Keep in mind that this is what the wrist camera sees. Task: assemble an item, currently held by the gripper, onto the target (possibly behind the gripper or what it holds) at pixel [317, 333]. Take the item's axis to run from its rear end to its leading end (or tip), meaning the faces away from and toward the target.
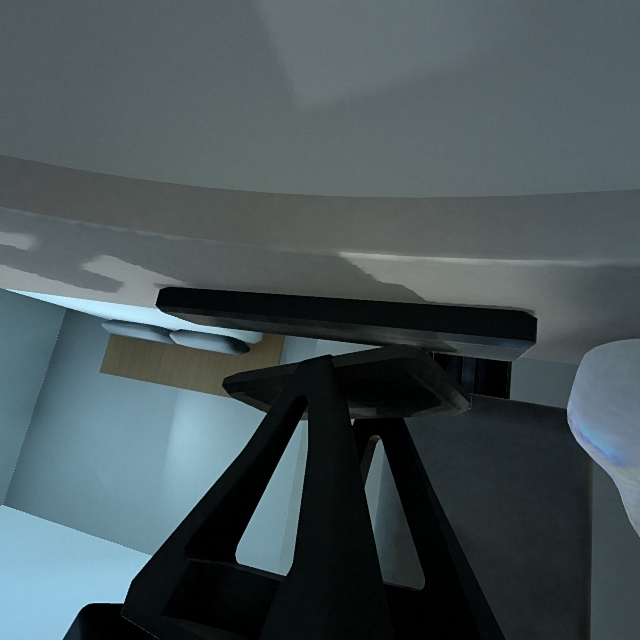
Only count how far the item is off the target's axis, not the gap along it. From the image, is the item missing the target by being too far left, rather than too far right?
No

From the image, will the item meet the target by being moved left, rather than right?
Yes

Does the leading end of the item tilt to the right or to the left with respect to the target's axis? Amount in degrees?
Right, 1°

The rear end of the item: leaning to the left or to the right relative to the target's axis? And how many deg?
Left, 1°
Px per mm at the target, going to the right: 2.6
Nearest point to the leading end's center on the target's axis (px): (309, 376)

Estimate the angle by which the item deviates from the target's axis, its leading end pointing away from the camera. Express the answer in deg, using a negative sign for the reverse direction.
19

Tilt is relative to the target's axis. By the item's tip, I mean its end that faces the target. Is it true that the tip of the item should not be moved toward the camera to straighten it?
No
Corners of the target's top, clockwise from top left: (152, 309), (535, 349), (517, 363), (198, 325)
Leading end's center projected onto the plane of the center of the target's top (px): (340, 339)
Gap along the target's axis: 16.3 mm

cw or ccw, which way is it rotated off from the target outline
ccw

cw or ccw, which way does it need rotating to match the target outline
cw
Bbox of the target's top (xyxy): [152, 309, 535, 363]

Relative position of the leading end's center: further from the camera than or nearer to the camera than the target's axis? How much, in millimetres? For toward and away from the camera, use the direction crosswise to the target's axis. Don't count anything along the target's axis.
Can't tell exactly from this view: somewhere between 2.0 mm further and 12.0 mm further. I'd look again from closer, or from another side.
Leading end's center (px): (333, 380)
